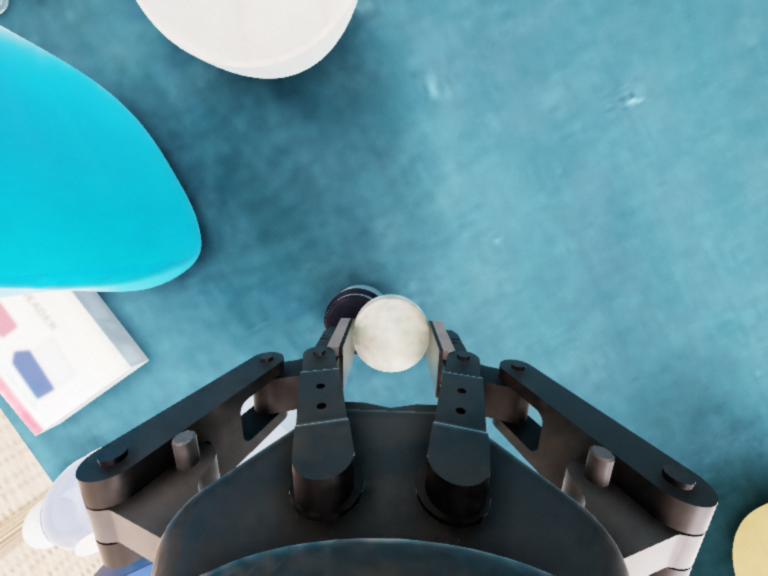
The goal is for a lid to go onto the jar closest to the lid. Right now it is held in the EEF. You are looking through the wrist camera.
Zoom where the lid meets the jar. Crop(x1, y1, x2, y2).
crop(270, 190, 520, 440)
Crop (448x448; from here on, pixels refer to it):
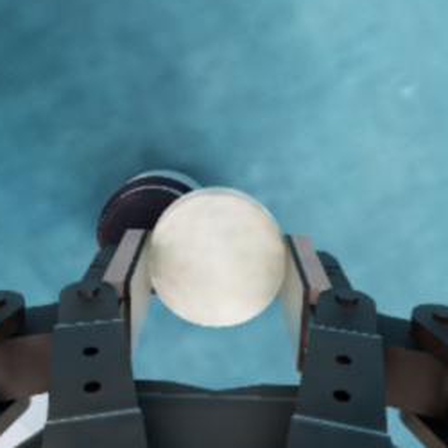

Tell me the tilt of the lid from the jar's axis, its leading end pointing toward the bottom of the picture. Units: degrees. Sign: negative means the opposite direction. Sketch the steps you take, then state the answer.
Leading end at (216, 250)
10 mm back along its center line: (216, 262)
If it were straight, that would be at (216, 259)
The difference has a component of 2.7 px toward the bottom of the picture
At about 3.42 px/mm, that's 2.7 / 3.42 = 0.8 mm
Its tail end leans asin(0.8 / 10) = 5° that way, so its leading end points toward the top of the picture
So: -5

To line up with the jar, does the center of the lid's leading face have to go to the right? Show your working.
Leading end at (216, 250), jar at (151, 243)
Gap along the axis ≈ 5.4 mm
Pushed straight on, it lands at (216, 246)
Its miss has a component of 65.0 px to the right
Scale that way ≈ 3.17 px/mm
Offset = 65.0 / 3.17 = 20.5 mm
So: No

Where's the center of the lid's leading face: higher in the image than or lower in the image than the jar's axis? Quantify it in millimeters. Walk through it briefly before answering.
Leading end at (216, 250), jar at (151, 243)
Gap along the axis ≈ 5.4 mm
Pushed straight on, it lands at (216, 246)
Its miss has a component of 2.7 px toward the bottom of the picture
Scale that way ≈ 3.11 px/mm
Offset = 2.7 / 3.11 = 0.9 mm
So: Lower, 0.9 mm

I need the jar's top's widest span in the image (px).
109 px

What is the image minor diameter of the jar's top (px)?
105 px

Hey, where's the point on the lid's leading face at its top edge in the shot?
(216, 186)

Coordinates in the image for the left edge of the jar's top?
(97, 242)

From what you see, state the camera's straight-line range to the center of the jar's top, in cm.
16.9 cm

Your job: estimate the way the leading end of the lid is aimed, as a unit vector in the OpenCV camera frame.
[0.03, -0.19, 0.98]

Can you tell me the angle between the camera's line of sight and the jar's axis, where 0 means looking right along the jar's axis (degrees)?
15 degrees
